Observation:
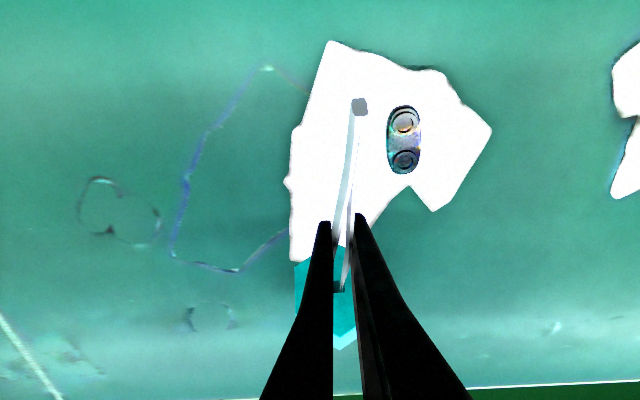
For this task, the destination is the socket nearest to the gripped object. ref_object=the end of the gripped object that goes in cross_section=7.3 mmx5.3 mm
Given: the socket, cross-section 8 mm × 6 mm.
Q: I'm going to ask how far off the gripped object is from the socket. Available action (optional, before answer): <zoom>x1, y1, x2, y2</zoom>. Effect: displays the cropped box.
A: <zoom>280, 230, 380, 330</zoom>
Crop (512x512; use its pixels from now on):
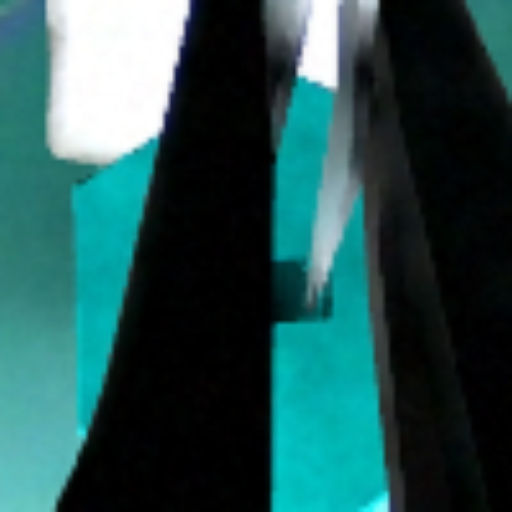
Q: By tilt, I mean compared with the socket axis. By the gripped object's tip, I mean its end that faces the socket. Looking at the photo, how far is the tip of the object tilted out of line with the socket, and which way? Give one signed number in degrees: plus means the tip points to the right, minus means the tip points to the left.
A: -3°
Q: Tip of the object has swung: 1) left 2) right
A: 1
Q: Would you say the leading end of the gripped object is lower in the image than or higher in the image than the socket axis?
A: Lower
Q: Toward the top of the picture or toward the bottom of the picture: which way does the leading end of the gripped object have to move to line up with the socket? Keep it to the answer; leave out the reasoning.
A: Up
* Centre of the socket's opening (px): [289, 290]
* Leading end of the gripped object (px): [280, 308]
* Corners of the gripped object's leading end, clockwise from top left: [244, 305], [314, 302], [315, 311], [245, 315]
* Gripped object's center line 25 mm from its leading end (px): [292, 219]
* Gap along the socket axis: 12 mm
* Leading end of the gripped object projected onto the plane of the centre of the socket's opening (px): [281, 344]
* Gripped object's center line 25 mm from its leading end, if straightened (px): [277, 220]
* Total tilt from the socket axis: 3 degrees
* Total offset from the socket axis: 5 mm
